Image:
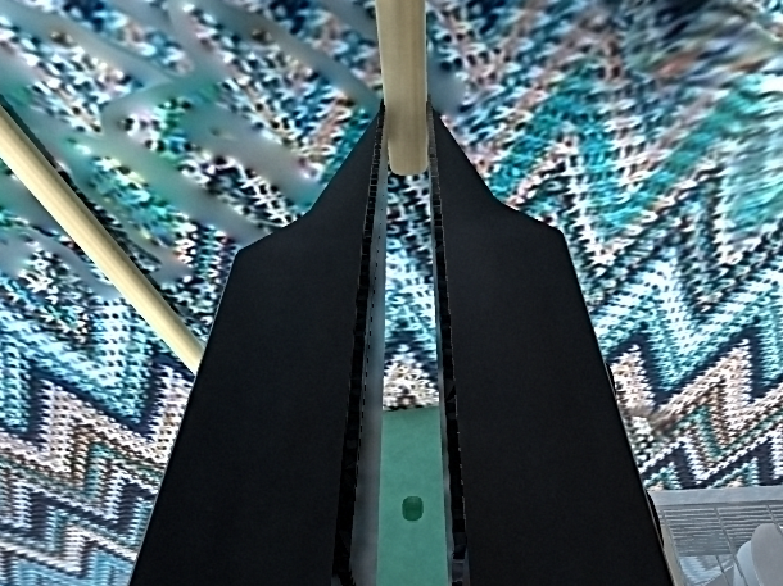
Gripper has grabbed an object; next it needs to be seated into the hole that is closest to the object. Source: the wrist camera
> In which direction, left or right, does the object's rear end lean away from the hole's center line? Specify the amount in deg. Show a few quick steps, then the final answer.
Leading end at [409, 165]
20 mm back along its center line: [403, 65]
If it were straight, that would be at [405, 56]
The difference has a component of 1.9 px left
At about 7.17 px/mm, that's 1.9 / 7.17 = 0.3 mm
Its rear end leans asin(0.3 / 20) = 1° that way, so its leading end points right
=> 1° left

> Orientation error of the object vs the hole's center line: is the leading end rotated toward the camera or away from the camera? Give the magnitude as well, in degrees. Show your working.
Leading end at [409, 165]
20 mm back along its center line: [403, 65]
If it were straight, that would be at [405, 56]
The difference has a component of 8.5 px toward the camera
At about 3.38 px/mm, that's 8.5 / 3.38 = 2.5 mm
Its rear end leans asin(2.5 / 20) = 7° that way, so its leading end points away from the camera
=> 7° away

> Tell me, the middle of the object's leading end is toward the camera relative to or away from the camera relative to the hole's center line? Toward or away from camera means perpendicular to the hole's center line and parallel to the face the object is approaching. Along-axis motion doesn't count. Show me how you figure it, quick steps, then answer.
Leading end at [409, 165], hole at [412, 508]
Gap along the axis ≈ 156.4 mm
Pushed straight in, it lands at [423, 530]
Its miss has a component of 23.0 px toward the camera
Scale that way ≈ 3.5 px/mm
Offset = 23.0 / 3.5 = 6.6 mm
=> toward

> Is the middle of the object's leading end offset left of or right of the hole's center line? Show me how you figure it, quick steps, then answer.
Leading end at [409, 165], hole at [412, 508]
Gap along the axis ≈ 156.4 mm
Pushed straight in, it lands at [423, 530]
Its miss has a component of 9.6 px right
Scale that way ≈ 2.98 px/mm
Offset = 9.6 / 2.98 = 3.2 mm
=> right
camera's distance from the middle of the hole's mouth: 22.4 cm
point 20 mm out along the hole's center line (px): [410, 483]
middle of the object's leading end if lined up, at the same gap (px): [388, 142]
